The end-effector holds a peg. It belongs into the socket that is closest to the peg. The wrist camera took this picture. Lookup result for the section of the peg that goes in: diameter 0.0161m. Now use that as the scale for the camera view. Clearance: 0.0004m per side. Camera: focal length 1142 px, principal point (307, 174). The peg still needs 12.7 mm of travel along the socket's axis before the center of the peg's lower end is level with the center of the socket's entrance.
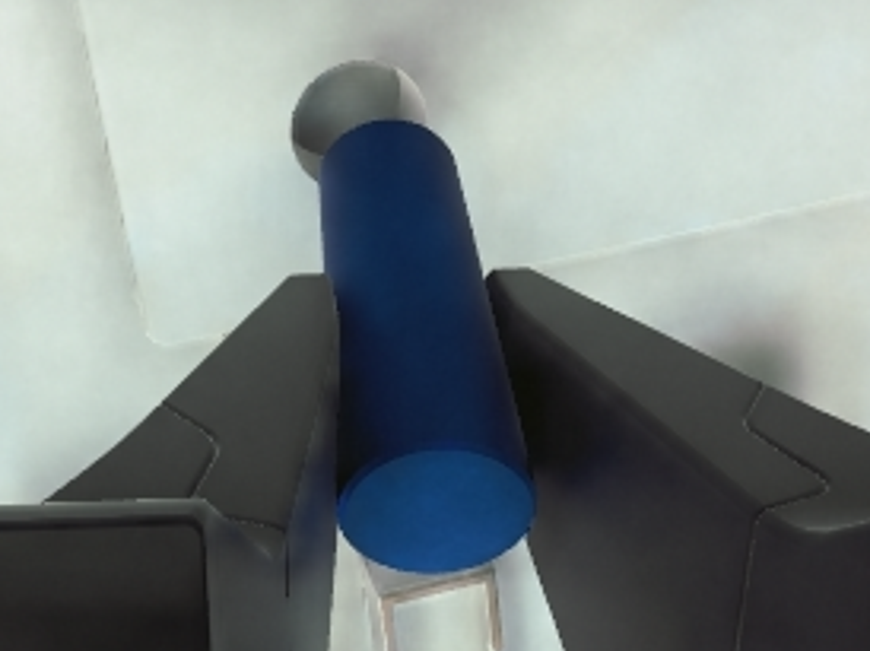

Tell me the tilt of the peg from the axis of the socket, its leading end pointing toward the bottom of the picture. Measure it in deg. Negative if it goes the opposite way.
-12

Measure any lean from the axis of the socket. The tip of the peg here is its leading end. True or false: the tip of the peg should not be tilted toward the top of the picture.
True

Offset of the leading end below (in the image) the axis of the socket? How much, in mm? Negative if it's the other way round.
1.7

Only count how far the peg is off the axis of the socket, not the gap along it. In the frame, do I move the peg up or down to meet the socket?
up

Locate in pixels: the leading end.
(387, 175)

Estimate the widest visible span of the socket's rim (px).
139 px

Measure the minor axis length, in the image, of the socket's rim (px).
127 px

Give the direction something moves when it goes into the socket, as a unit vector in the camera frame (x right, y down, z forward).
[-0.17, -0.35, 0.92]

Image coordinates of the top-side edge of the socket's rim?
(360, 60)

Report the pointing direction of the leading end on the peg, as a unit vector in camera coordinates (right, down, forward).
[-0.02, -0.54, 0.84]

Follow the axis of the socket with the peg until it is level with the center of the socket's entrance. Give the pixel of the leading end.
(363, 140)

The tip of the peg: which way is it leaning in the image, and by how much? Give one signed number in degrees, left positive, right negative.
-8°

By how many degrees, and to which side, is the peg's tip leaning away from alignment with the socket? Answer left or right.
8 degrees, right

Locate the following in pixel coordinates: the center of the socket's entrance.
(359, 127)
